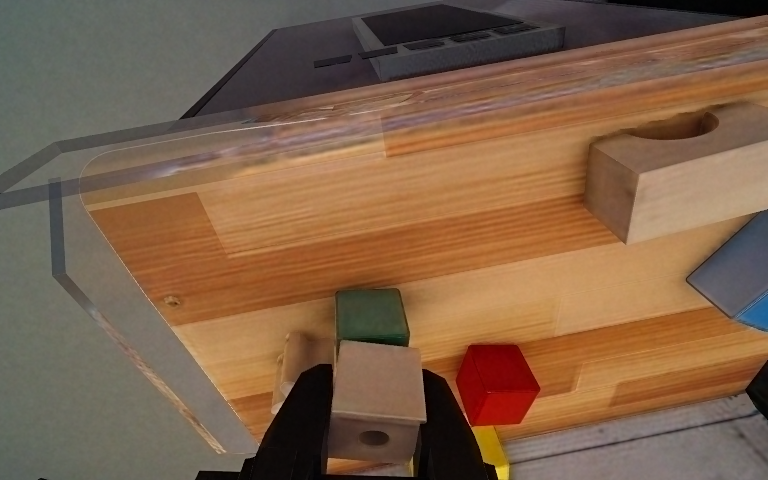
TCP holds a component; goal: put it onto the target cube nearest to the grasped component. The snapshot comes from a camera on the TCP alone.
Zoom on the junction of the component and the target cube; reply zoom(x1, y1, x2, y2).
zoom(230, 240, 440, 450)
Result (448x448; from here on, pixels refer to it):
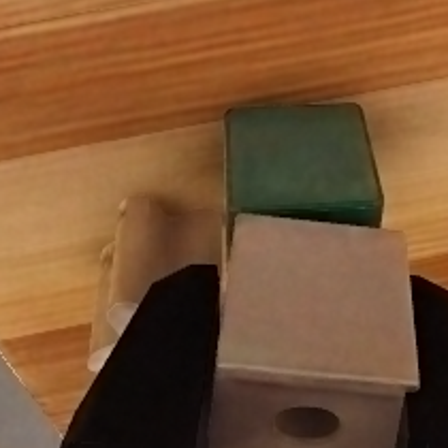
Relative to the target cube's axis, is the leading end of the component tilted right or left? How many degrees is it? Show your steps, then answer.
Leading end at [310, 271]
20 mm back along its center line: [307, 374]
If it were straight, that would be at [323, 373]
The difference has a component of 16.1 px left
At about 6.1 px/mm, that's 16.1 / 6.1 = 2.6 mm
Its back end leans asin(2.6 / 20) = 7° that way, so its leading end points right
So: Right, 7 degrees
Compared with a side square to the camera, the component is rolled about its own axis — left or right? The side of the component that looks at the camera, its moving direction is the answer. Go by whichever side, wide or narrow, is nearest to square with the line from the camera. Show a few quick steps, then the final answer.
Across its leading end, its midline runs from [228, 262] to [390, 280]
Square to the camera, that would run from [228, 269] to [392, 273]
So it's rolled about 7° right
So: Right
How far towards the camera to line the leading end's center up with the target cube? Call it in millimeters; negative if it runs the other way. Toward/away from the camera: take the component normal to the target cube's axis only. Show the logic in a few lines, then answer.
Leading end at [310, 271], target cube at [304, 260]
Gap along the axis ≈ 5.1 mm
Pushed straight on, it lands at [307, 248]
Its miss has a component of 11.0 px towards the camera
Scale that way ≈ 3.34 px/mm
Offset = 11.0 / 3.34 = 3.3 mm
So: -3.3
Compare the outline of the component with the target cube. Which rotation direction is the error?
Clockwise
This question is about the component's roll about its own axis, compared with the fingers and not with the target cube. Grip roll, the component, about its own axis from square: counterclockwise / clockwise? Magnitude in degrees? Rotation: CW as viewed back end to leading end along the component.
Clockwise, 6 degrees
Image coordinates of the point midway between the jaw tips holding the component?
[306, 314]
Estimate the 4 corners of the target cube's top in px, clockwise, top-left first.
[228, 213], [385, 203], [371, 301], [229, 312]
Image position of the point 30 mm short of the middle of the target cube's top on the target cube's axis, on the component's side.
[323, 413]
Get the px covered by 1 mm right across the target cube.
5.2
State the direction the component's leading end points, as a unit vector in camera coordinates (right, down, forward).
[0.01, -0.57, 0.82]
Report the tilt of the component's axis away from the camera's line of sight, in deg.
53 degrees
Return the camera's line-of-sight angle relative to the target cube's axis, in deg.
53 degrees
